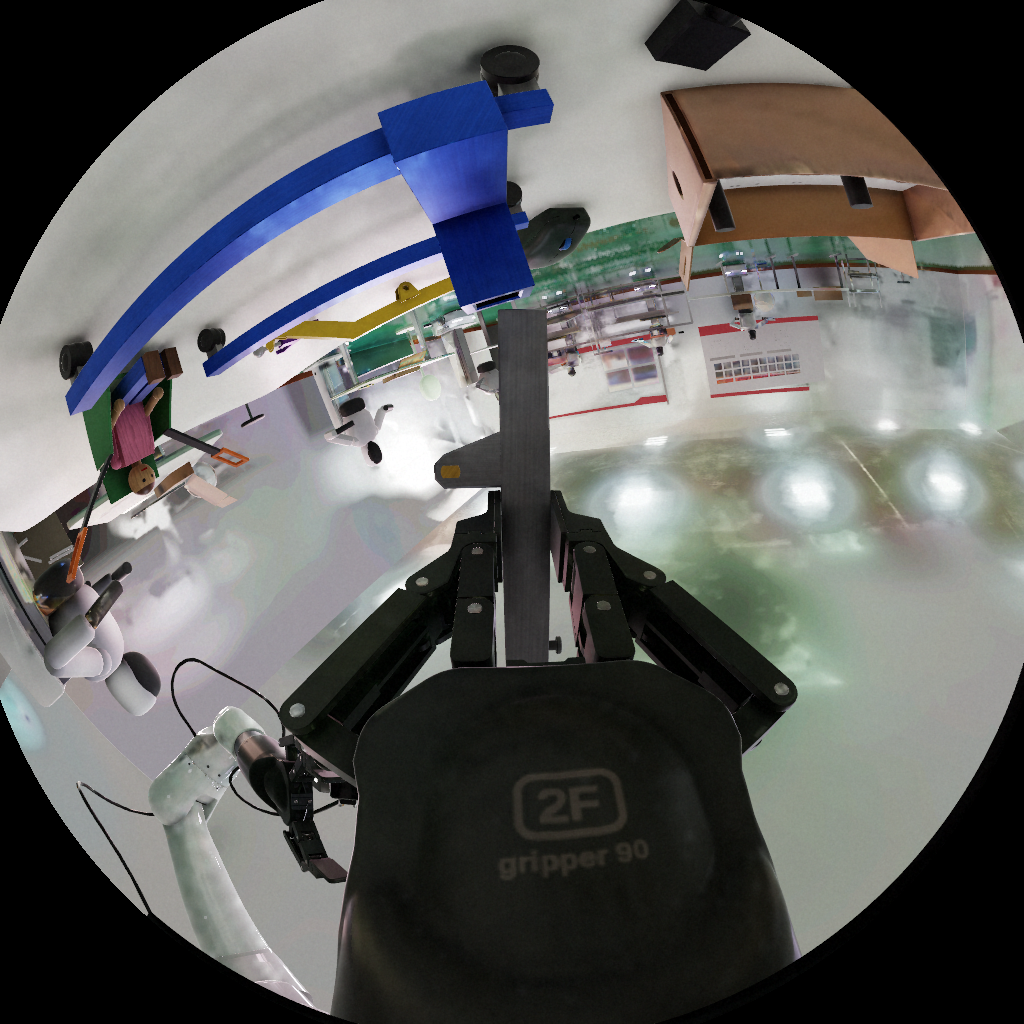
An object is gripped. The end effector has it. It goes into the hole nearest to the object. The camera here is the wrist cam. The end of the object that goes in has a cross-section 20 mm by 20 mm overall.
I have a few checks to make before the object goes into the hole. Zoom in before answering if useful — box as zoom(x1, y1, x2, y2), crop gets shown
zoom(370, 220, 650, 500)
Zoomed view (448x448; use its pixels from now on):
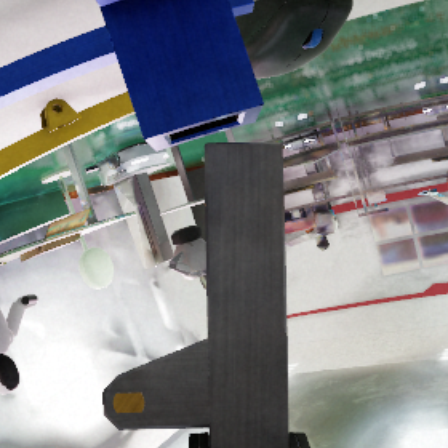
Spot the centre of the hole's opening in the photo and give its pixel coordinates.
(204,129)
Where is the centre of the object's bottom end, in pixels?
(241,153)
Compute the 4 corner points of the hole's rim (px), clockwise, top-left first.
(165,135), (243,112), (239,124), (171,144)
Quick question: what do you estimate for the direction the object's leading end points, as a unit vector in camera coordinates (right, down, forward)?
[-0.02, -0.98, -0.18]
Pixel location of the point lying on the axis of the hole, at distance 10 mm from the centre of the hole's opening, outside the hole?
(215,161)
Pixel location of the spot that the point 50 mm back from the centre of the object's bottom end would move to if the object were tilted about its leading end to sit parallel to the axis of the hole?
(292,323)
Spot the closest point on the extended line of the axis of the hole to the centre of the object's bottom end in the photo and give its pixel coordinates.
(215,163)
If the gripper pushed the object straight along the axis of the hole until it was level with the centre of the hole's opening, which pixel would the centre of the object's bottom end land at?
(230,118)
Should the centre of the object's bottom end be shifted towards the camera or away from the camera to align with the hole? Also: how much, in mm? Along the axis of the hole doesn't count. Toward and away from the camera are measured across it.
Hard to tell from this view: somewhere between 1.0 mm towards and 14.0 mm away. A closer look or another angle would help.
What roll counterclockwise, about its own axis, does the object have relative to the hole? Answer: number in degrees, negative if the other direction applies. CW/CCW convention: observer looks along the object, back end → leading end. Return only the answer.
-1.9
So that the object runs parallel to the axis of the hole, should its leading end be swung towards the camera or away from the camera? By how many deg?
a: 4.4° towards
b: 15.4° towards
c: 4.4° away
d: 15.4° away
b
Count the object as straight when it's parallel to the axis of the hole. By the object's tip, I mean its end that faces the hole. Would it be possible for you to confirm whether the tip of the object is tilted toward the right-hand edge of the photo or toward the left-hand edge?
It is tilted toward the right-hand edge.
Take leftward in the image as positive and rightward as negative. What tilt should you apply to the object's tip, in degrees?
14.8°
